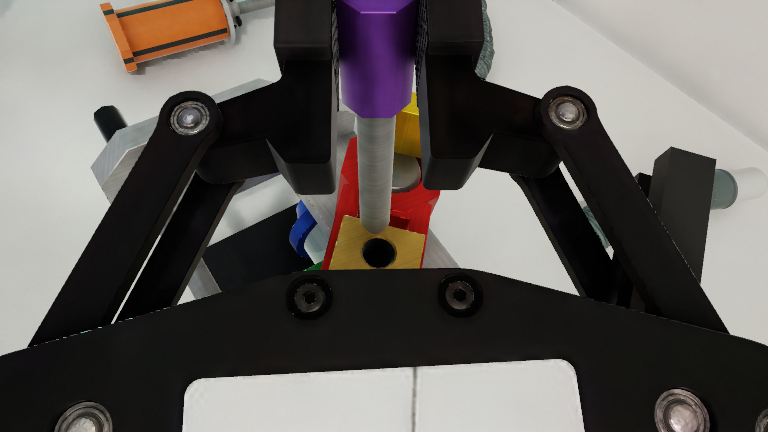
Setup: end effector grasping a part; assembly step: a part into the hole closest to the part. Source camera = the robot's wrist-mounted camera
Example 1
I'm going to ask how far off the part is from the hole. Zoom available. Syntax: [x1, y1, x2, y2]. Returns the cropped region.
[290, 150, 430, 290]
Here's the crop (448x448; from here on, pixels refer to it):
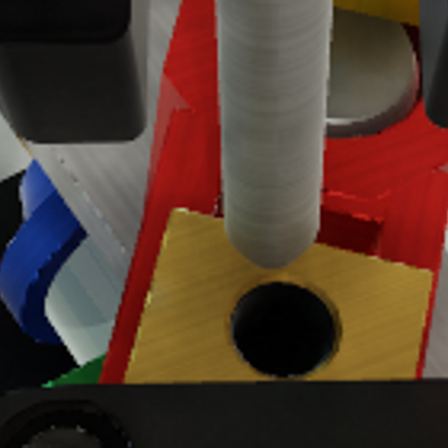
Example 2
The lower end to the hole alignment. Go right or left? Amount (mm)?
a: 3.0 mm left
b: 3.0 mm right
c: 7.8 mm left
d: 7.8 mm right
b
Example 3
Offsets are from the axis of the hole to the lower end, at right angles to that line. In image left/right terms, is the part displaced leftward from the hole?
Yes
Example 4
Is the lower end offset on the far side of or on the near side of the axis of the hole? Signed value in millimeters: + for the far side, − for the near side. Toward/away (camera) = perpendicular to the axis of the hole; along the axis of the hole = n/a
5.4
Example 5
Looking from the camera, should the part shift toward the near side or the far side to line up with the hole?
Near side
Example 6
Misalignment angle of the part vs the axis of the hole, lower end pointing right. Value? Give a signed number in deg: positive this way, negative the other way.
7
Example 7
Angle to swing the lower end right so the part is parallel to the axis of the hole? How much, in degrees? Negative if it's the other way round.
-7
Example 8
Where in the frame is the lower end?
(271, 244)
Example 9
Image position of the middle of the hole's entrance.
(283, 327)
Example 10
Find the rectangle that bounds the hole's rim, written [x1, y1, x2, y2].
[232, 282, 333, 375]
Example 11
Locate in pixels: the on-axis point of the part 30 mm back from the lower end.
(273, 37)
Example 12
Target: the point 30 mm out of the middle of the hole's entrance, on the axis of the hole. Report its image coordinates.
(341, 144)
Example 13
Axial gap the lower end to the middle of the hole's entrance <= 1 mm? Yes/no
No
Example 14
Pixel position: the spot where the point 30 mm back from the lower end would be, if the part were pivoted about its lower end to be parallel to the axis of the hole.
(326, 43)
